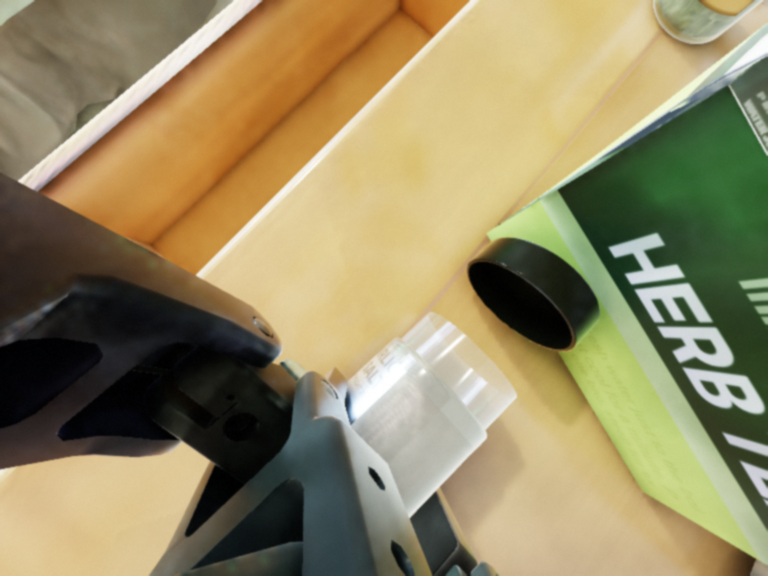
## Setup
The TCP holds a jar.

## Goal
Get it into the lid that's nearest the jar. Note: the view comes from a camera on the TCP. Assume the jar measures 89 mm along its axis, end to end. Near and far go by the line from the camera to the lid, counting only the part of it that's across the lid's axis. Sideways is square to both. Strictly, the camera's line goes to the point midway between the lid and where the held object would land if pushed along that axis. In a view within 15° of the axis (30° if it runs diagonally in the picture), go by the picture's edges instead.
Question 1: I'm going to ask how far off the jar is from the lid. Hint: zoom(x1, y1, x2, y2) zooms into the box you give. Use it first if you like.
zoom(290, 216, 650, 576)
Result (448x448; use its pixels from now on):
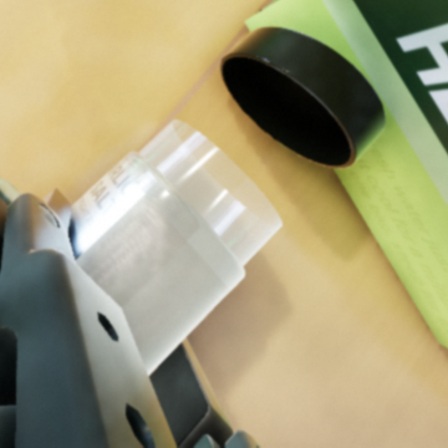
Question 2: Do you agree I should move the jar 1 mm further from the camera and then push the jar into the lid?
Yes. It's already straight, so go ahead.
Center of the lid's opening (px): (278, 111)
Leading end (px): (221, 171)
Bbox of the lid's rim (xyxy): [222, 56, 351, 165]
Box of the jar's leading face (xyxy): [172, 119, 281, 227]
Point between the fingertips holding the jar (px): (94, 280)
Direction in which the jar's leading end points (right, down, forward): [0.74, -0.66, 0.12]
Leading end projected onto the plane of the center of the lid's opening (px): (281, 112)
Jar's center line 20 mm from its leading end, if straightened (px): (171, 221)
